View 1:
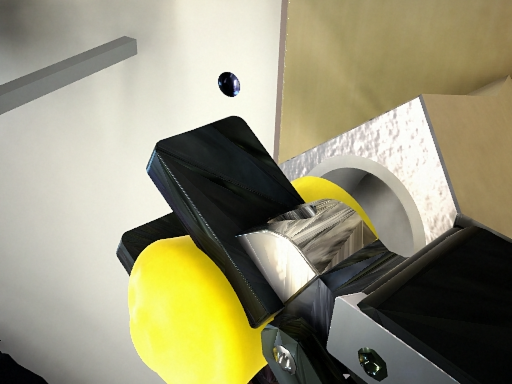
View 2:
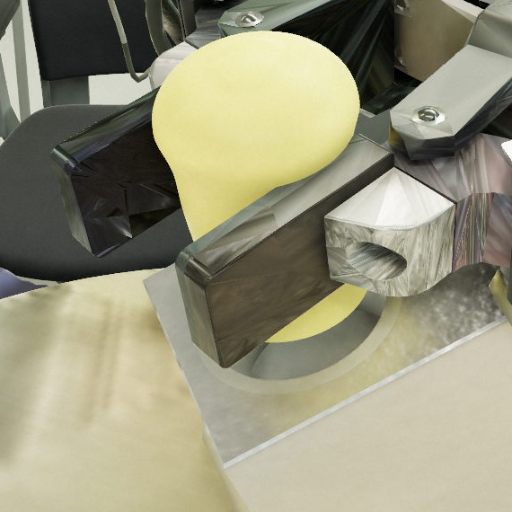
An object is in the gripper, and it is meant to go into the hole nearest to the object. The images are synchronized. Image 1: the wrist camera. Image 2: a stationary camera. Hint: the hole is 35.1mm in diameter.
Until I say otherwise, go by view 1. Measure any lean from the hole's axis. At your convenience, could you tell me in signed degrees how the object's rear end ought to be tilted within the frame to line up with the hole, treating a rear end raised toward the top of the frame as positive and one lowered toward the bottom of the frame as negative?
+11°
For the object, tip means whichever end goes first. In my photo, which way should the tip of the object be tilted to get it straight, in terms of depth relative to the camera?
Away from the camera
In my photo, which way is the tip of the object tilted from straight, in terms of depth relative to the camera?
Toward the camera
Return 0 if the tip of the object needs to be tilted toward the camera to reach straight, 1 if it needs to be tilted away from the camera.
1
